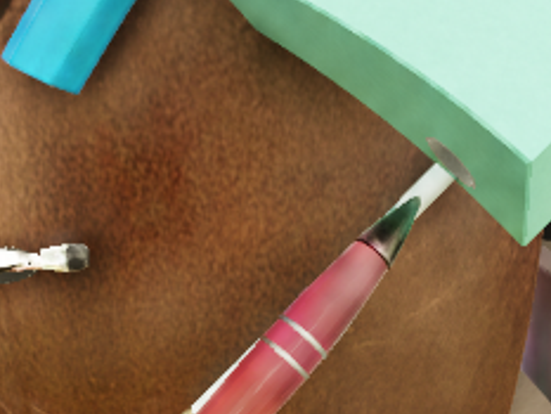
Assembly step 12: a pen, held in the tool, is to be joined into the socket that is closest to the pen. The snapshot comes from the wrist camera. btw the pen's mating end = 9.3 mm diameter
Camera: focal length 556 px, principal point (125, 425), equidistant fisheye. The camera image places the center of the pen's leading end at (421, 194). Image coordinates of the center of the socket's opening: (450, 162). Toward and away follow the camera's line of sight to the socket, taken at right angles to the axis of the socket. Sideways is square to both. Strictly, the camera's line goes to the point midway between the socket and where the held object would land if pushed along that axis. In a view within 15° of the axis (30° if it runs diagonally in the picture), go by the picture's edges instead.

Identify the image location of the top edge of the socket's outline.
(429, 139)

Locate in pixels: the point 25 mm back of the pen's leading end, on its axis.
(344, 287)

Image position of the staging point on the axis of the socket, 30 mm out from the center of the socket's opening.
(350, 260)

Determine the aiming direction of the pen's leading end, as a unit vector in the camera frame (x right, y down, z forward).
[0.64, -0.74, -0.20]

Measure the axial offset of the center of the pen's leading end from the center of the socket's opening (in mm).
10

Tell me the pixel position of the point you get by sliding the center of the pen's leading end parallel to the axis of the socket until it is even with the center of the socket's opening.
(456, 160)

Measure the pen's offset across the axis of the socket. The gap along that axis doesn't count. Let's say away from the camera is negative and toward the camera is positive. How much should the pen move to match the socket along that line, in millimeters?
-5 mm

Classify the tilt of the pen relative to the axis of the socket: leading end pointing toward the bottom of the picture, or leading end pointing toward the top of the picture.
Up

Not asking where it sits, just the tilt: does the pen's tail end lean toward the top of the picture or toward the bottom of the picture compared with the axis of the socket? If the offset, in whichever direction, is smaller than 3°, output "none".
Down

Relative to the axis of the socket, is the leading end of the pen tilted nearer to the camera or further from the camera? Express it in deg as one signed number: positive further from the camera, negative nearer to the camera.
18

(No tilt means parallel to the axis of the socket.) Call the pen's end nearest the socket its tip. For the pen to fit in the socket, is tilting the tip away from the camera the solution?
No
